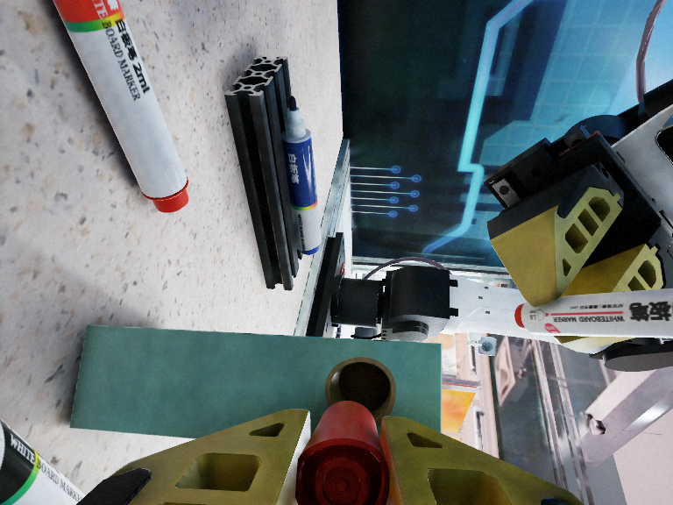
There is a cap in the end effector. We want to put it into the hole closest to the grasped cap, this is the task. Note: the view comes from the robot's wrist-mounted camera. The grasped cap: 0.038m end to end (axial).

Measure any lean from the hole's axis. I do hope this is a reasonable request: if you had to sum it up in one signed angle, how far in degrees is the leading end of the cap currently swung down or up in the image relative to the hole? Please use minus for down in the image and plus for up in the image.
+3°

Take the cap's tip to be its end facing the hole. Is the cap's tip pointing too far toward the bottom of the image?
No

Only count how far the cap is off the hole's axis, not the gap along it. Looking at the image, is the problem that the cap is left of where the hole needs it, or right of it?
It's left of it.

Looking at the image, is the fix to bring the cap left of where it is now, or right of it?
The fix is to bring it right.

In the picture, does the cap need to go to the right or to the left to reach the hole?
It needs to go to the right.

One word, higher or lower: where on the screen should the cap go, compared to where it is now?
higher

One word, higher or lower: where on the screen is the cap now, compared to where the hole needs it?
lower

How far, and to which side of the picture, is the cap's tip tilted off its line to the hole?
4° to the left
